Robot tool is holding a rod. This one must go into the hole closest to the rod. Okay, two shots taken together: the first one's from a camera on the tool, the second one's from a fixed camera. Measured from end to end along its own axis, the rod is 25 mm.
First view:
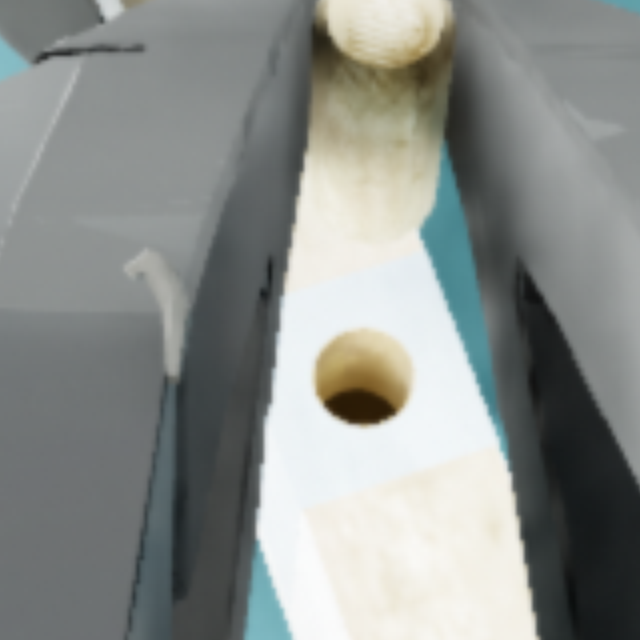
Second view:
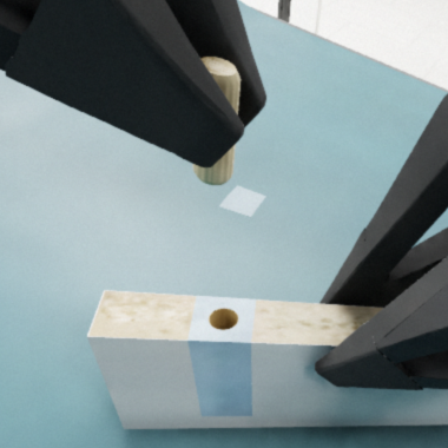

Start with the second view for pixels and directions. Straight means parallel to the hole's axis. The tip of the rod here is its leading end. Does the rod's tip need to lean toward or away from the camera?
It needs to lean toward the camera.
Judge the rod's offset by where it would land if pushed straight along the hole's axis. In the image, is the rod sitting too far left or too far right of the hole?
Left
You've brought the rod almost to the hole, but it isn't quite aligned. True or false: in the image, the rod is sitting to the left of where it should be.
True
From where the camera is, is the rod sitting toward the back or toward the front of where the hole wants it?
back
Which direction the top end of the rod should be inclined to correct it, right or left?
It should be inclined to the left.
